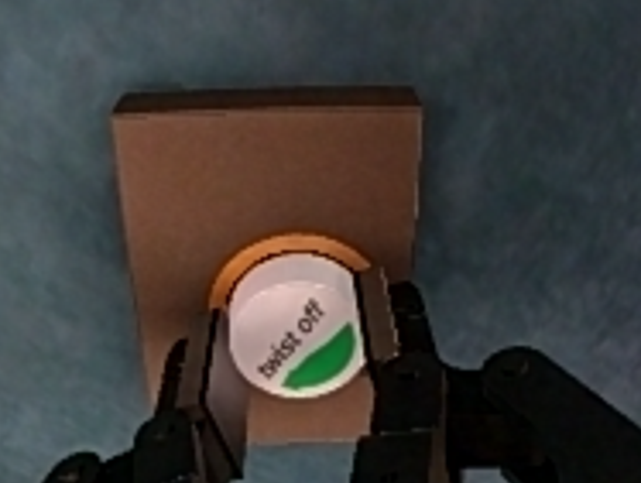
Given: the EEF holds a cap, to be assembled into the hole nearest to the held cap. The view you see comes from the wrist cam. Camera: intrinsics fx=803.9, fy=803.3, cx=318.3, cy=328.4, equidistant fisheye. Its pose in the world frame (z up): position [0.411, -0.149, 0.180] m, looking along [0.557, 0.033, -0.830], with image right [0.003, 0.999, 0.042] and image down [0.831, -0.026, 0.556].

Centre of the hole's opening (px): (298, 314)
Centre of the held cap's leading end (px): (298, 314)
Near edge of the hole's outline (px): (295, 249)
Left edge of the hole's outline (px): (225, 317)
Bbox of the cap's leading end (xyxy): [230, 253, 367, 369]
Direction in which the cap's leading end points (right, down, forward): [-0.03, -0.56, 0.83]
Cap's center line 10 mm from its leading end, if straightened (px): (299, 337)
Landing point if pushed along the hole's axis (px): (298, 307)
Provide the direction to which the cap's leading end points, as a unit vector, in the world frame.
[-0.01, 0.01, -1.00]
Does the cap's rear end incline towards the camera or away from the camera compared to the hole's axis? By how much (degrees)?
0°
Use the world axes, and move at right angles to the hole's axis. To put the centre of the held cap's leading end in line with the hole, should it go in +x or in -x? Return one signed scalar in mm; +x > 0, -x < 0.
2.1
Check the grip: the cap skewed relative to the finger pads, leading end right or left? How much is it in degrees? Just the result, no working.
0°
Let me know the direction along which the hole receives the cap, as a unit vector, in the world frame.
[0.00, 0.00, -1.00]
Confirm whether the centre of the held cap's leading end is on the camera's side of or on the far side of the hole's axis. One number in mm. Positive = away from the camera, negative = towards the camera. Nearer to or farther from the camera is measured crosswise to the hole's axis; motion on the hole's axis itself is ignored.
-2.0
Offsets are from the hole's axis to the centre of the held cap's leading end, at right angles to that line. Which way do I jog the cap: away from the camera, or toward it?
away
